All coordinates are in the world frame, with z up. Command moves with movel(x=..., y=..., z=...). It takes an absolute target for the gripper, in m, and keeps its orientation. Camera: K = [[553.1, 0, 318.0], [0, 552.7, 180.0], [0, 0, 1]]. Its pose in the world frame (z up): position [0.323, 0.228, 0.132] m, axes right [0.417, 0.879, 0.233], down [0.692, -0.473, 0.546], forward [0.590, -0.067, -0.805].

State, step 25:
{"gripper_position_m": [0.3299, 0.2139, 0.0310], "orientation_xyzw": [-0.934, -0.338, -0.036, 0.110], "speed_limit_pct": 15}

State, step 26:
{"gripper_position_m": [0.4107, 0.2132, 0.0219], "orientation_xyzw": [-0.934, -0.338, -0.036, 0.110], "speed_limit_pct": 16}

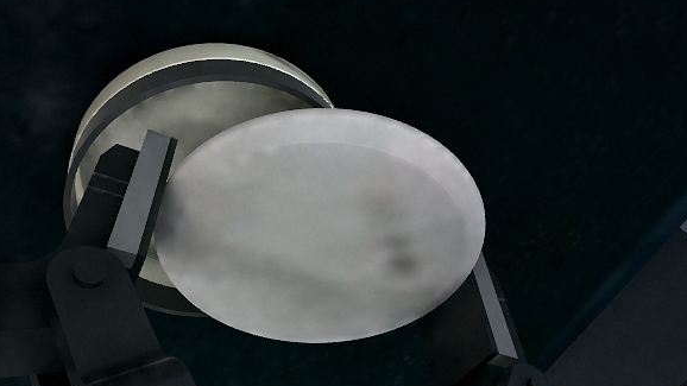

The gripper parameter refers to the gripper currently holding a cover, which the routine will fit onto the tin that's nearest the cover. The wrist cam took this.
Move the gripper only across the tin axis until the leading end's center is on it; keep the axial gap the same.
movel(x=0.4032, y=0.1944, z=0.0219)
